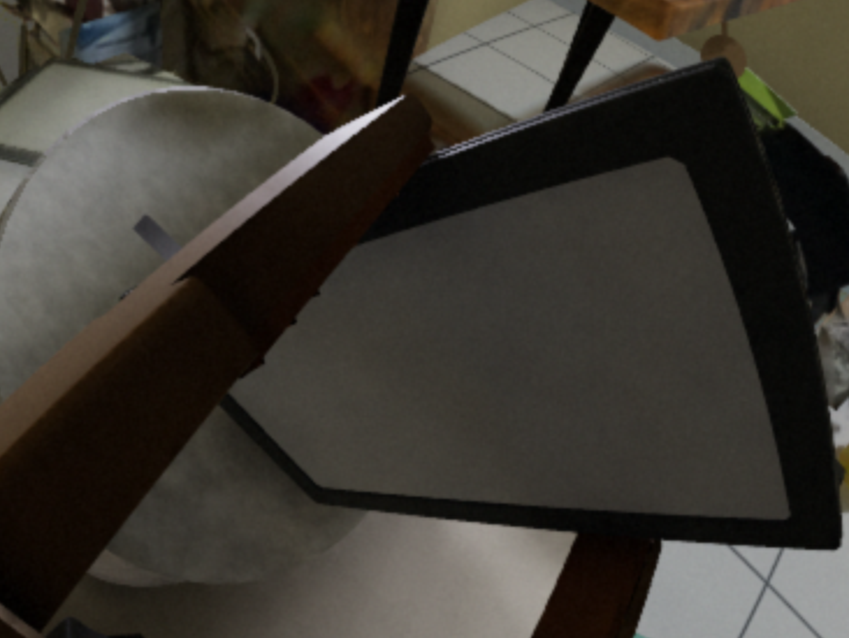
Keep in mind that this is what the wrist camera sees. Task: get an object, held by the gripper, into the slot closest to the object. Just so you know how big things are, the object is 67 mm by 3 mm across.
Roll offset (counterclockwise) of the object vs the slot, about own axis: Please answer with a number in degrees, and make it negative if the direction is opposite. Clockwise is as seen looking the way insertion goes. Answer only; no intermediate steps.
-4

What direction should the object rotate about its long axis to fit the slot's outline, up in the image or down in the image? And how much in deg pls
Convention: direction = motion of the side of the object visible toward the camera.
Down, 4°

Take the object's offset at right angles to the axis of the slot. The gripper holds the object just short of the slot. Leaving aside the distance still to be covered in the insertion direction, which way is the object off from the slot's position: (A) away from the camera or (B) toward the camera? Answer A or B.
B

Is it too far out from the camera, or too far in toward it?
Too far in toward the camera, 11.8 mm.

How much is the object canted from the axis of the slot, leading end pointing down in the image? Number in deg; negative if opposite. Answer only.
0

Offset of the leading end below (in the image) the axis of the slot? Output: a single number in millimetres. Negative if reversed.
17.4

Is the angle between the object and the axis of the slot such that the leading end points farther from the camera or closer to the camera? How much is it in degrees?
Closer, 1°

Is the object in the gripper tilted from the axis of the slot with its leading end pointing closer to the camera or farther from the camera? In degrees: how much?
Closer, 1°

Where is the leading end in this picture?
[227, 405]

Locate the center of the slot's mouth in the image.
[246, 323]

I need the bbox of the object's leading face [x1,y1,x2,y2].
[116, 289, 322, 504]

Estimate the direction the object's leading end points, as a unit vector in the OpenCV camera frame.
[-0.60, 0.04, 0.80]

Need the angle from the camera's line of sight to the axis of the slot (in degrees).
33°

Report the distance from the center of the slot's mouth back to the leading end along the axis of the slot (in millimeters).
5.0 mm

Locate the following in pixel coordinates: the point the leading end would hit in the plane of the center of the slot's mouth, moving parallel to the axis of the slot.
[216, 406]
